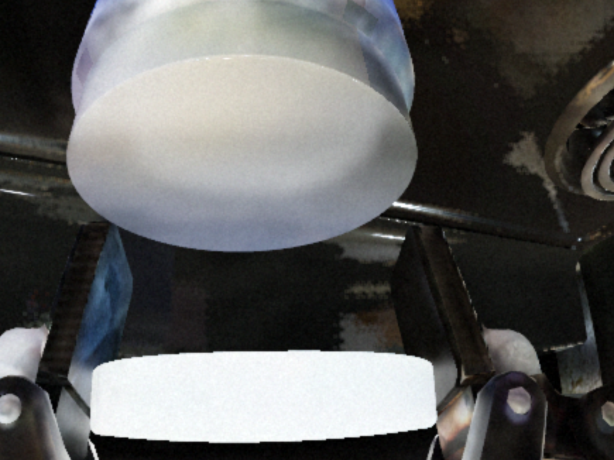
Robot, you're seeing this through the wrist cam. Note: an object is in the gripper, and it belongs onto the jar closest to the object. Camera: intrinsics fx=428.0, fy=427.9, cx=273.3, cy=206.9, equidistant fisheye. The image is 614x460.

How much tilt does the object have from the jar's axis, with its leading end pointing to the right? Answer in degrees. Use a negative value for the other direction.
0.8

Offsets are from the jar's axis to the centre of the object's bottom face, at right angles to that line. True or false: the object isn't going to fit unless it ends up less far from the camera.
True

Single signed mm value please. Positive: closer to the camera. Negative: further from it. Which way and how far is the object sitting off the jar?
-25.4

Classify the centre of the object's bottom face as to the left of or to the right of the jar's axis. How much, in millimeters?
Right, 2.9 mm

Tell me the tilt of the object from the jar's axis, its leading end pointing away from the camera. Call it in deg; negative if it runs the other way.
3.8

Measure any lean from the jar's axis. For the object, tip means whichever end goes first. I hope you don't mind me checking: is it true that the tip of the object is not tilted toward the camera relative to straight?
Yes

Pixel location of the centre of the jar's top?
[242, 189]

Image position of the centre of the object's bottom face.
[262, 384]

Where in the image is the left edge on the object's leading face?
[102, 378]

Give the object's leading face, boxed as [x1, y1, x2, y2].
[93, 348, 432, 399]

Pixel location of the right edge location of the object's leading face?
[420, 373]

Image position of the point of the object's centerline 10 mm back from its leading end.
[263, 433]

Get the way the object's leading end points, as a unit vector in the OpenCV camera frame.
[-0.03, -0.85, 0.52]

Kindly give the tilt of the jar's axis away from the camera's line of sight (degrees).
60.0 degrees

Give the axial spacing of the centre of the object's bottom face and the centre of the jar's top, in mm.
29.5 mm

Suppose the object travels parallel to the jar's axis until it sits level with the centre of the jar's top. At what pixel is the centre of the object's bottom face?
[258, 247]

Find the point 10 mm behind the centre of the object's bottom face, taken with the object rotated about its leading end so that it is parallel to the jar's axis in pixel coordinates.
[264, 433]

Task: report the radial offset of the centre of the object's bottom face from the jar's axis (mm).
25.6 mm
